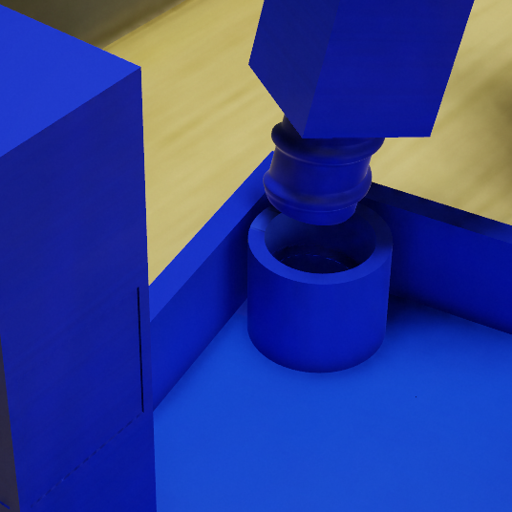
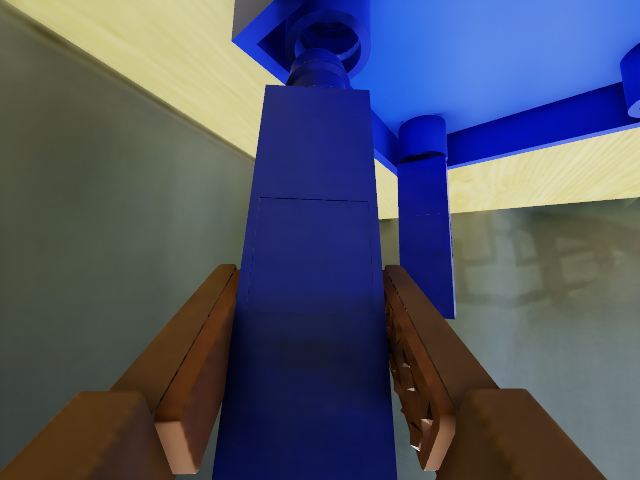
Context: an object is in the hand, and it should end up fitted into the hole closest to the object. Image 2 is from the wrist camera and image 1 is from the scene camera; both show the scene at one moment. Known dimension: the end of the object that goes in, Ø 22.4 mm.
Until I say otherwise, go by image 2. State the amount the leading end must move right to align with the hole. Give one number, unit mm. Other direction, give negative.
3.6
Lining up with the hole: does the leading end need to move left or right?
Right
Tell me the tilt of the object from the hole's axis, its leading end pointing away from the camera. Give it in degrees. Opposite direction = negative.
13
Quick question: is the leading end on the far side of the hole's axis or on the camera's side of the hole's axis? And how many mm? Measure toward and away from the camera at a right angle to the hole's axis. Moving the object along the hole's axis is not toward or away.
Far side, 1.4 mm
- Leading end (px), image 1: (308, 199)
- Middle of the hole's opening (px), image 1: (320, 238)
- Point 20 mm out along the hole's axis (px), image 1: (323, 163)
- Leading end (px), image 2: (317, 75)
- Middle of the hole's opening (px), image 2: (327, 53)
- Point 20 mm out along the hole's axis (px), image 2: (326, 102)
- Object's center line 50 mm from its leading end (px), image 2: (313, 191)
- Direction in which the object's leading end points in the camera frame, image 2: [0.02, -0.93, 0.37]
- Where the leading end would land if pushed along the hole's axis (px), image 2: (318, 56)
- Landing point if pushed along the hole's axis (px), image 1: (307, 230)
